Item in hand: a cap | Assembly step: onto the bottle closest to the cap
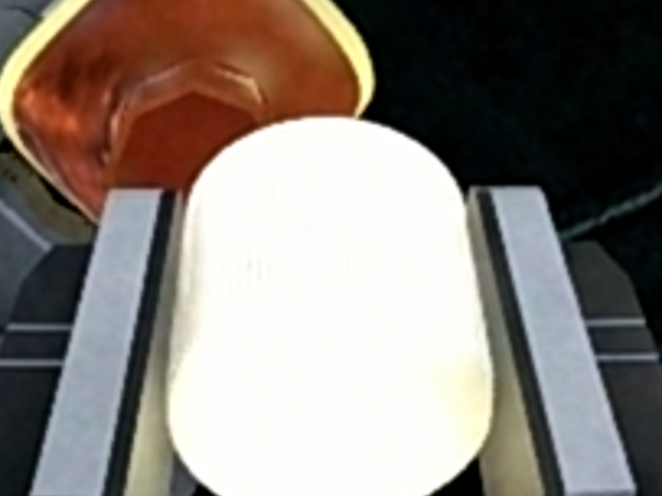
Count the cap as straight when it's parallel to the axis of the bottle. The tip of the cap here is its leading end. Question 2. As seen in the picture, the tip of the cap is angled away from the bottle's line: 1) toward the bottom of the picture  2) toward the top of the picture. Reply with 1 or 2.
2

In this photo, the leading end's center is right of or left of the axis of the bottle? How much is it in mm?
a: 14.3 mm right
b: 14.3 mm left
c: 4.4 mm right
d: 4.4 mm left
a

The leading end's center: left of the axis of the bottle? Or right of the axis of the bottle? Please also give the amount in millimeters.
right, 14.3 mm

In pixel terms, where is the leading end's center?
[327, 229]

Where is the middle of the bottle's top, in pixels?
[195, 172]

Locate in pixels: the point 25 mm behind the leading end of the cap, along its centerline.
[332, 417]

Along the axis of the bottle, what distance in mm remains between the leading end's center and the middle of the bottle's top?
Unclear when looking along the axis: roughly 20 to 37 mm. A side view would settle it.

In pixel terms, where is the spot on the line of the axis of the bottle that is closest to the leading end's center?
[195, 236]

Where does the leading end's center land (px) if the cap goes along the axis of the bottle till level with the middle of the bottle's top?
[302, 167]
